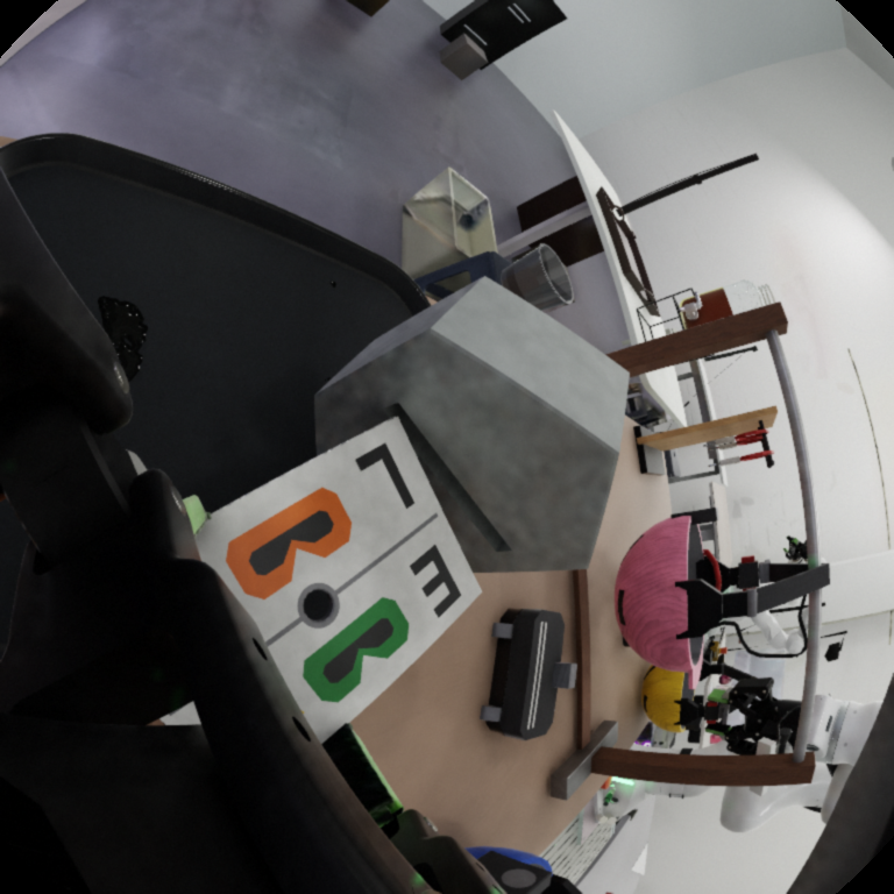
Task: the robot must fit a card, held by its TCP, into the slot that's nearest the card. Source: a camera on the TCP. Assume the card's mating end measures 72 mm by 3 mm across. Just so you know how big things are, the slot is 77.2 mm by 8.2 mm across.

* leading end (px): [440, 510]
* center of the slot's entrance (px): [453, 487]
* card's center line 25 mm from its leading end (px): [390, 549]
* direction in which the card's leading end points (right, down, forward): [0.61, -0.40, 0.68]
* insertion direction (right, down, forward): [0.40, -0.64, 0.65]
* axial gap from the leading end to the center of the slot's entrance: 11.9 mm
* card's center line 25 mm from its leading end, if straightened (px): [407, 567]
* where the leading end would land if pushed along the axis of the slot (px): [453, 486]

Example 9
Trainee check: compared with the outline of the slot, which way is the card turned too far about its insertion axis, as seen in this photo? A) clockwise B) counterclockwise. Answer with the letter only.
B

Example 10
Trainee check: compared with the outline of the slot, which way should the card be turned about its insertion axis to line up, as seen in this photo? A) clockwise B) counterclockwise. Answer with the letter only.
A

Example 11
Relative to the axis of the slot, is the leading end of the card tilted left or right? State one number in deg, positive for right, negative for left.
18

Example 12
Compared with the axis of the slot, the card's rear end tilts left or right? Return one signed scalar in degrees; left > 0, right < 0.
18

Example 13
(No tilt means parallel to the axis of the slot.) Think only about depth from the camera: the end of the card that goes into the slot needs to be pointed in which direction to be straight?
Toward the camera
